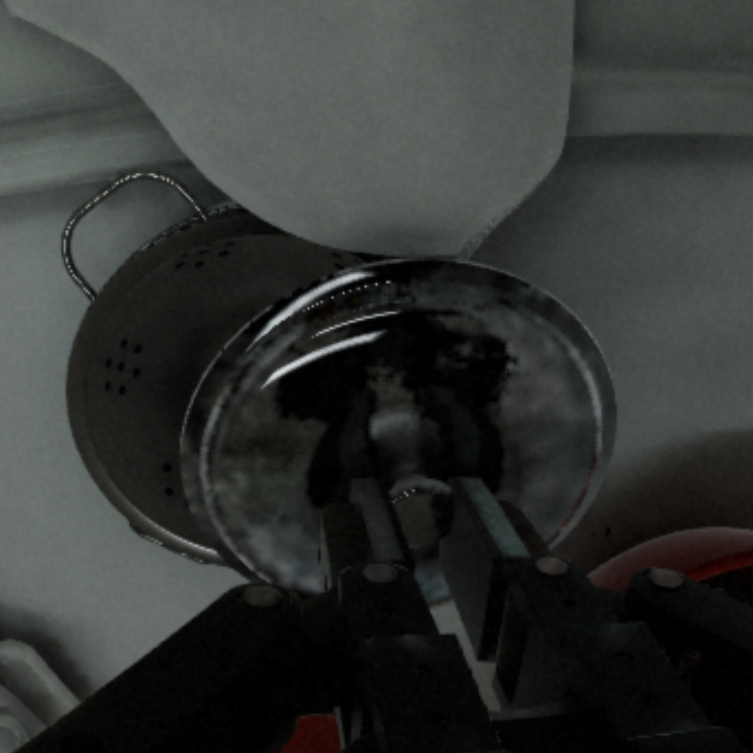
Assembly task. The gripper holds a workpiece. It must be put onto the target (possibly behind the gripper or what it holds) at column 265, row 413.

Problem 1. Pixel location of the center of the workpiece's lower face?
(405, 463)
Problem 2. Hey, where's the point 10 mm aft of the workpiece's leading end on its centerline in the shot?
(412, 493)
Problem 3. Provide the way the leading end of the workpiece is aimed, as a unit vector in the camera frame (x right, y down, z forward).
[-0.02, -0.54, 0.84]
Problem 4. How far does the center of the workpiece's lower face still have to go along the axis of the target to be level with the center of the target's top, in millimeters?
26.4 mm
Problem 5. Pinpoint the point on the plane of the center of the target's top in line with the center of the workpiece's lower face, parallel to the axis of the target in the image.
(391, 407)
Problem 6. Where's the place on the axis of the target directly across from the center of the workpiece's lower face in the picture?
(263, 471)
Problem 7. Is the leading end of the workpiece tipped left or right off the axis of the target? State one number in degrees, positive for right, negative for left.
-2
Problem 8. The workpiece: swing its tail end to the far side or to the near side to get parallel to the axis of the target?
Near side
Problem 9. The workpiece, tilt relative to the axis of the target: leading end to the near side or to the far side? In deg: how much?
6 degrees to the near side
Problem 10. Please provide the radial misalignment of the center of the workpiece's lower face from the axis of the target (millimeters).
30.9
